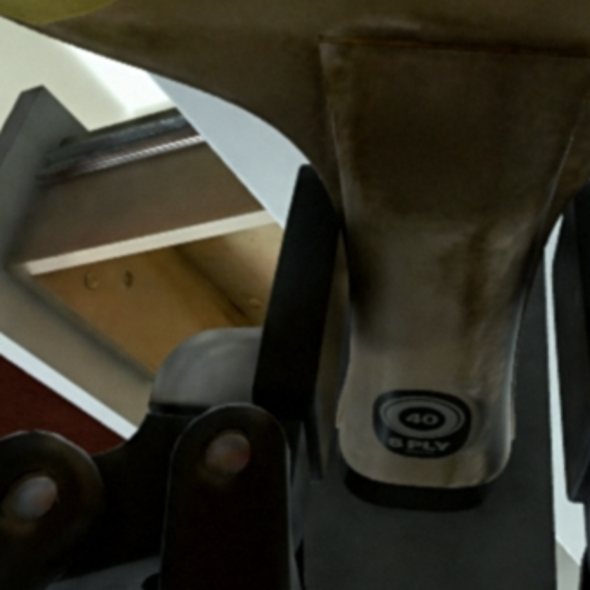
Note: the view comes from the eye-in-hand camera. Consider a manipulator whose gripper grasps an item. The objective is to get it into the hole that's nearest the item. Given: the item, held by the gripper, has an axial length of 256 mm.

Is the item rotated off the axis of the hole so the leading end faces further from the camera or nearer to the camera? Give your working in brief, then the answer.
If it were straight, the item would be seen about 24° from end-on
It's seen about 22° from end-on
Its back end leans 24 - 22 = 2° nearer to the camera, so its leading end points further from the camera
Answer: Further

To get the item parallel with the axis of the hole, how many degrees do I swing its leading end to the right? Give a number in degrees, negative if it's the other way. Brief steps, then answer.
Leading end at [425, 422]
50 mm back along its center line: [443, 287]
If it were straight, that would be at [448, 278]
The difference has a component of 3.7 px to the left
At about 6.84 px/mm, that's 3.7 / 6.84 = 0.5 mm
Its back end leans asin(0.5 / 50) = 1° that way, so its leading end points to the right
Answer: -1

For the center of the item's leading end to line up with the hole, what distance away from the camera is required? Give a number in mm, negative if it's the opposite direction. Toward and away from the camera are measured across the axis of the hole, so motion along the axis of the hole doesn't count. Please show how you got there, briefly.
Leading end at [425, 422], hole at [418, 446]
Gap along the axis ≈ 20.3 mm
Pushed straight in, it lands at [418, 464]
Its miss has a component of 17.8 px nearer to the camera
Scale that way ≈ 4.75 px/mm
Offset = 17.8 / 4.75 = 3.7 mm
Answer: 3.7
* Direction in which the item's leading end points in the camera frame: [-0.04, 0.65, 0.75]
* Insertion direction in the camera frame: [-0.05, 0.68, 0.73]
